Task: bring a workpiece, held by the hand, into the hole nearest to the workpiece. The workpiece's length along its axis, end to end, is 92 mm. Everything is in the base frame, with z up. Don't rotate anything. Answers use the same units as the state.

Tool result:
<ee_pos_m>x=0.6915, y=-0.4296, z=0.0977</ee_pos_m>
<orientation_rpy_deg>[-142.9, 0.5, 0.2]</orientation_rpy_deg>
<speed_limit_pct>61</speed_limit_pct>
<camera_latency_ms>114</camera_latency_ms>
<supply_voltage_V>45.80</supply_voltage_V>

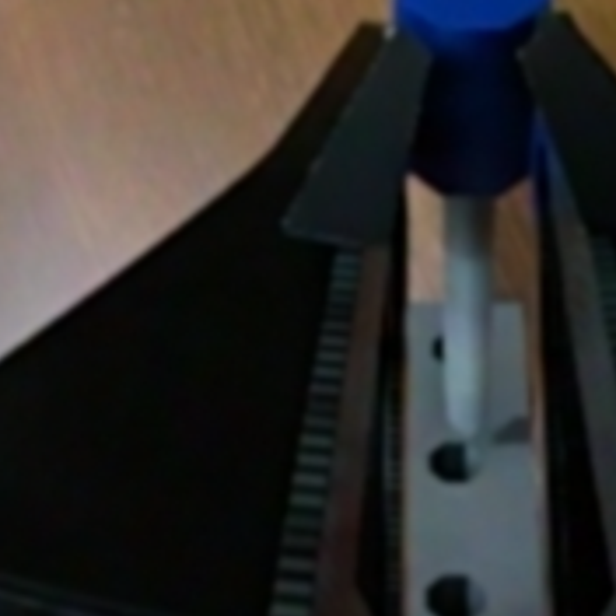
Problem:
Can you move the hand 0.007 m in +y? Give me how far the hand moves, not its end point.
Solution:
x=0.0000, y=0.0070, z=0.0000
